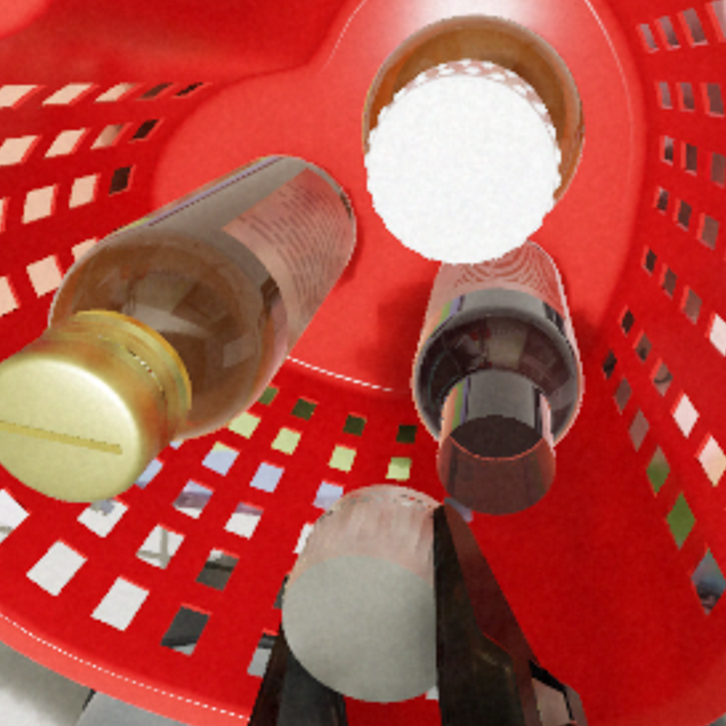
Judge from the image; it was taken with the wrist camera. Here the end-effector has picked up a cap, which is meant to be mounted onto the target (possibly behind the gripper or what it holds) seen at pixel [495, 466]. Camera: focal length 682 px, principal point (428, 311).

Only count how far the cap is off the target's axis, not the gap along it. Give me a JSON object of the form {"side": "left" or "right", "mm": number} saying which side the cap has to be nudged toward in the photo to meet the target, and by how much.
{"side": "right", "mm": 19}

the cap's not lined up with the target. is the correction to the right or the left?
to the right

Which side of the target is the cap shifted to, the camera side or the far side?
The far side, 13 mm.

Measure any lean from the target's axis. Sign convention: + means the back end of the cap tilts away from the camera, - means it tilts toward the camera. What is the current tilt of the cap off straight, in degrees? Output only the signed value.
-4

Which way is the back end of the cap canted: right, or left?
It's canted left.

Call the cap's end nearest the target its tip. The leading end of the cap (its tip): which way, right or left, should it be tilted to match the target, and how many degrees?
Left, 4°

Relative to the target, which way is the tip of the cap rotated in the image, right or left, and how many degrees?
Right, 4 degrees
